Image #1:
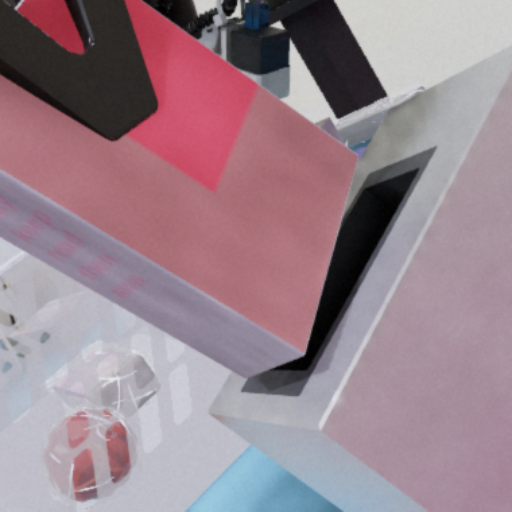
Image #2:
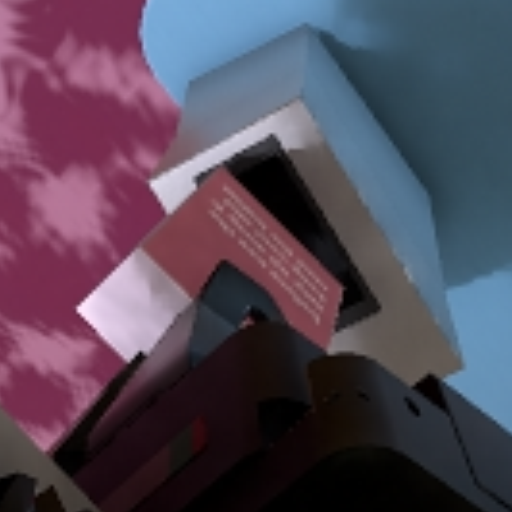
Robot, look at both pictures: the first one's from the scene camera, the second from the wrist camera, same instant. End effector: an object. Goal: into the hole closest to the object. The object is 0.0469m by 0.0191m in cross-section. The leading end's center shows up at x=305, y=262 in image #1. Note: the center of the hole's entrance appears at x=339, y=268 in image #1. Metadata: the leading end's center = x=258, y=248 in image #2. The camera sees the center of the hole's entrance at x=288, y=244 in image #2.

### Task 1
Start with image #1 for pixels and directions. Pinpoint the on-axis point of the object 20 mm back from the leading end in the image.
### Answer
x=223, y=209
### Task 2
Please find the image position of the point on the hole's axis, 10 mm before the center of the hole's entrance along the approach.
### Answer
x=303, y=239
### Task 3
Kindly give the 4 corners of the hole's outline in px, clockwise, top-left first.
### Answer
x=364, y=188, x=420, y=167, x=307, y=370, x=257, y=369
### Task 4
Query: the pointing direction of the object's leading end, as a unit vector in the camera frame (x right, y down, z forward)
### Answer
[0.80, 0.53, 0.28]
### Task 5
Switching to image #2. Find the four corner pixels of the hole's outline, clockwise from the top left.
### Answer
x=209, y=190, x=276, y=153, x=366, y=298, x=299, y=331
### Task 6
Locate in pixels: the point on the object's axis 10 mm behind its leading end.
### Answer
x=251, y=260
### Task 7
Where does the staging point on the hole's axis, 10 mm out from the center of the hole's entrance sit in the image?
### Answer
x=286, y=259
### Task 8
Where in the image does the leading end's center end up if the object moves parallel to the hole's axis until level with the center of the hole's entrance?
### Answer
x=260, y=235
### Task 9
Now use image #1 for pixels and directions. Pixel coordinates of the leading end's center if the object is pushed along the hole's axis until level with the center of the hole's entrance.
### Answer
x=339, y=289
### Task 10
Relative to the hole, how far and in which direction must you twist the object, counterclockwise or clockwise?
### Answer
Twist it 15° clockwise.
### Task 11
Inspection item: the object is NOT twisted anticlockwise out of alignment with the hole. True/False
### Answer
False
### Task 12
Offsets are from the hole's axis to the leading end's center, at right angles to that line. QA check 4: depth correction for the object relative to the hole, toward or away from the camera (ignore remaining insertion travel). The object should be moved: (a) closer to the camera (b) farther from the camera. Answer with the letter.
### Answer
b
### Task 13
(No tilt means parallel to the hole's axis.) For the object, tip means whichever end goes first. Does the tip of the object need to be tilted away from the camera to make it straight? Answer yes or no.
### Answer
no
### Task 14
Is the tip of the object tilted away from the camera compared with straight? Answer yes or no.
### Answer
yes
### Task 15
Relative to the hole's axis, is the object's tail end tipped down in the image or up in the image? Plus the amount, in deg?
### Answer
5 degrees down
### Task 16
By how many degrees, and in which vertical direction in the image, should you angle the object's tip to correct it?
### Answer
5° down
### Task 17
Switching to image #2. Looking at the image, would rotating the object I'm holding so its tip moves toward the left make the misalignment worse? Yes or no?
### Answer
No
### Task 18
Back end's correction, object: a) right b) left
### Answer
a
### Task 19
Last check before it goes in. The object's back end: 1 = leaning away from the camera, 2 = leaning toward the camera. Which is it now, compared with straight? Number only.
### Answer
2
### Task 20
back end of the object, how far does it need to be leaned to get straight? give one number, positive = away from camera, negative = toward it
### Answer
+4°
